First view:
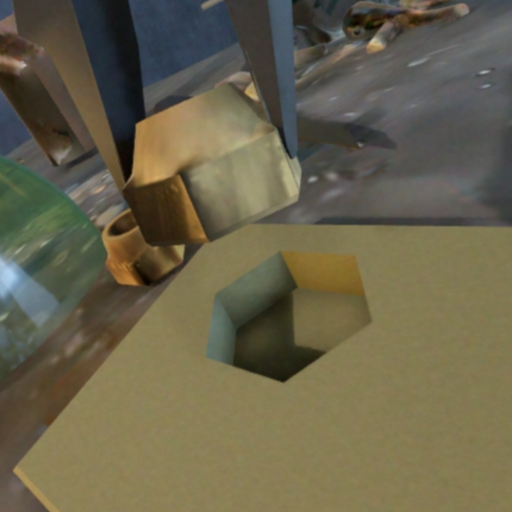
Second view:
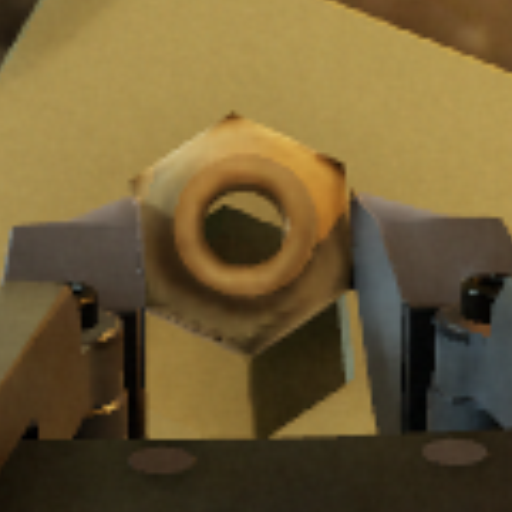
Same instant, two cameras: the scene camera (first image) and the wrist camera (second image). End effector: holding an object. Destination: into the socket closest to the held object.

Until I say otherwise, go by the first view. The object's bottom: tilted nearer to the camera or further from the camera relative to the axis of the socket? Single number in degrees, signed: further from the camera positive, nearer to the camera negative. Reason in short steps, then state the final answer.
Bottom at (227, 211)
10 mm back along its center line: (203, 153)
If it were straight, that would be at (200, 159)
The difference has a component of 5.0 px further from the camera
At about 2.16 px/mm, that's 5.0 / 2.16 = 2.3 mm
Its rear end leans asin(2.3 / 10) = 13° that way, so its bottom points nearer to the camera
Answer: -13
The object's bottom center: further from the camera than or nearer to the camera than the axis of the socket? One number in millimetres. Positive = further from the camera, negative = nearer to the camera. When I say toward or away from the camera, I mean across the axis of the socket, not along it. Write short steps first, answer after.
The first view: bottom at (227, 211), socket at (281, 305)
The second view: bottom at (238, 243), socket at (235, 325)
Let g be the gap along the axis, d the offset away from the first view's camera, and s the offset to the right in the first view
s ≈ -0.7 mm
In the first view it looks 16.4 mm out along the axis: 0.76 g + 0.65 d = 16.4
In the second view it looks 9.7 mm out along the axis: 0.32 g - 0.84 d - 0.44 s = 9.7
Solving: g = 23.5 mm, d = -2.2 mm
Answer: -2.2
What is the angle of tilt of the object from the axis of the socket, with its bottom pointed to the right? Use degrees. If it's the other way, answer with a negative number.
-5
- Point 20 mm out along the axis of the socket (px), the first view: (237, 220)
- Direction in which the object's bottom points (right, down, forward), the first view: [0.40, 0.90, 0.18]
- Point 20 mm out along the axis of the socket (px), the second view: (240, 272)
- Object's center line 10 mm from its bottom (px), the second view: (242, 233)
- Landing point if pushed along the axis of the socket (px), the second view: (232, 307)
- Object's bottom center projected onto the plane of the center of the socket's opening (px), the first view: (282, 315)
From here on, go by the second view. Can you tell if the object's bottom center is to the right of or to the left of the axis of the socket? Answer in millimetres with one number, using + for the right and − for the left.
-0.5
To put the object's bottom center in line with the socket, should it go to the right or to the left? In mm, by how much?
0.5 mm right
